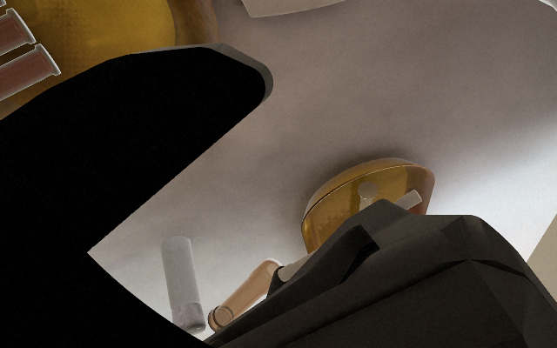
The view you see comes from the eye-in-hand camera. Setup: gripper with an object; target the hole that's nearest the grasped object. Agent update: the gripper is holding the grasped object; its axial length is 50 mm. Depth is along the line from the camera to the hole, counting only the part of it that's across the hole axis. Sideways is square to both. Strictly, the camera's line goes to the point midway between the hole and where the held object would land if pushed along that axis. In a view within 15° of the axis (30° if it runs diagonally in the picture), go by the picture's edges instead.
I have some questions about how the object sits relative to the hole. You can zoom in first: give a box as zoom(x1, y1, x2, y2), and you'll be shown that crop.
zoom(220, 220, 320, 320)
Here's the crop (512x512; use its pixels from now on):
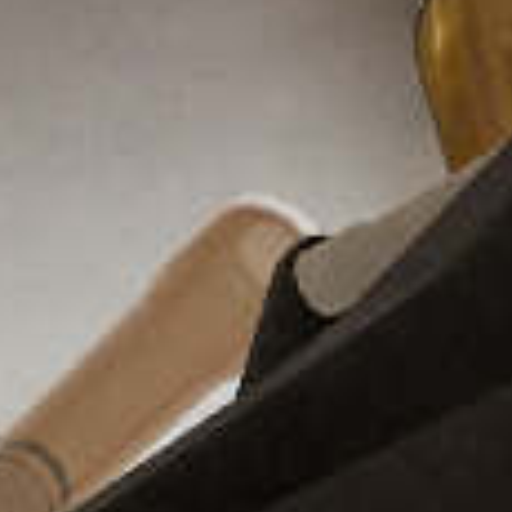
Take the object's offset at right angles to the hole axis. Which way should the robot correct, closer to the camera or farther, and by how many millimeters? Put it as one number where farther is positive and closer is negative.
+2.4 mm
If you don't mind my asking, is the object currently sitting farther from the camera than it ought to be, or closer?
closer
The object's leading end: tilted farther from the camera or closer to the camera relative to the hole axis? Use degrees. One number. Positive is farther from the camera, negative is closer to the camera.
-14
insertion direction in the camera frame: [-0.48, 0.65, 0.58]
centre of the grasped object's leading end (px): (314, 286)
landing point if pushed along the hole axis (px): (289, 313)
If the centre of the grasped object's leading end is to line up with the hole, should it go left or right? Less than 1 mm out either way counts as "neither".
left
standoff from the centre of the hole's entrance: 0.33 cm
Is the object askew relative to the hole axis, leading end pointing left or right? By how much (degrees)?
left, 13°
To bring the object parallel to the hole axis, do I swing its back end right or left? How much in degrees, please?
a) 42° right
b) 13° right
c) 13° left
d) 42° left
c
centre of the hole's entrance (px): (271, 257)
